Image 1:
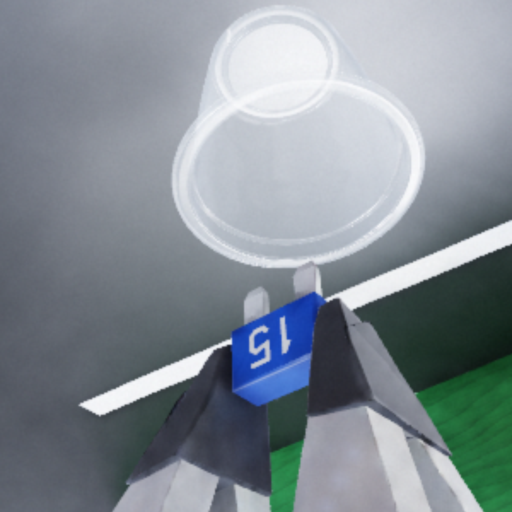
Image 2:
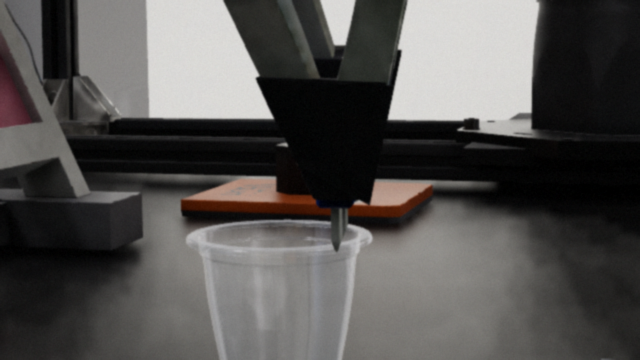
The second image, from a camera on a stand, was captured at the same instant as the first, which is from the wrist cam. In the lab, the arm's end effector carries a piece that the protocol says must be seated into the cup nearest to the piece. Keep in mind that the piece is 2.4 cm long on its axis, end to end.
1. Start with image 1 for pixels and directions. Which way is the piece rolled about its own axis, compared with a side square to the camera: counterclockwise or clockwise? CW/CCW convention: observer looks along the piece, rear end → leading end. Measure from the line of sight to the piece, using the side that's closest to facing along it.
Counterclockwise
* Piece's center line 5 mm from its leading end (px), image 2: x=339, y=221
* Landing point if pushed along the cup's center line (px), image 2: x=339, y=246
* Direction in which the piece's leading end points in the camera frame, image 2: [0.02, 0.98, 0.19]
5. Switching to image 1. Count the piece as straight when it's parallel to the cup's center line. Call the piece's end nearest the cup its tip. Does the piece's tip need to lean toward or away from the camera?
It needs to lean away from the camera.
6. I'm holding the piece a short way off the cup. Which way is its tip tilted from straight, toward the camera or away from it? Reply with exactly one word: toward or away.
toward
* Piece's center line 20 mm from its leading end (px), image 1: x=285, y=364
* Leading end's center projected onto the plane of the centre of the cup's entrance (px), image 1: x=279, y=274
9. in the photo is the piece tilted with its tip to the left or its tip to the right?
right
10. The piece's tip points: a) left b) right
b
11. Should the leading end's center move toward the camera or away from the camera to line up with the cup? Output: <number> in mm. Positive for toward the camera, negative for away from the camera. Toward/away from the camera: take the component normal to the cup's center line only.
22.1
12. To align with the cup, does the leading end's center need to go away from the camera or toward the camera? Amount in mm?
Toward, 22.1 mm
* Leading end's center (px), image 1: x=279, y=276
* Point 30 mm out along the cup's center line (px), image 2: x=277, y=105
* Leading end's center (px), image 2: x=339, y=243
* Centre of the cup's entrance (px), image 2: x=279, y=233
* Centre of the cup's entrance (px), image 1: x=299, y=184
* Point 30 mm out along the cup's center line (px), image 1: x=325, y=321
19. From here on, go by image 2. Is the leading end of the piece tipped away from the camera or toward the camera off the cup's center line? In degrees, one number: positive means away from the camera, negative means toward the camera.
4
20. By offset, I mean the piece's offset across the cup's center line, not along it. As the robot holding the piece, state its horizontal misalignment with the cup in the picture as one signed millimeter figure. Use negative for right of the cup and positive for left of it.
-13.7 mm
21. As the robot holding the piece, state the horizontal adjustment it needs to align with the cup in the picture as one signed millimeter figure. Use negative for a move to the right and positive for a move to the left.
+13.7 mm
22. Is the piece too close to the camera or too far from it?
Too close
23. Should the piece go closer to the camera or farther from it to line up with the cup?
Farther
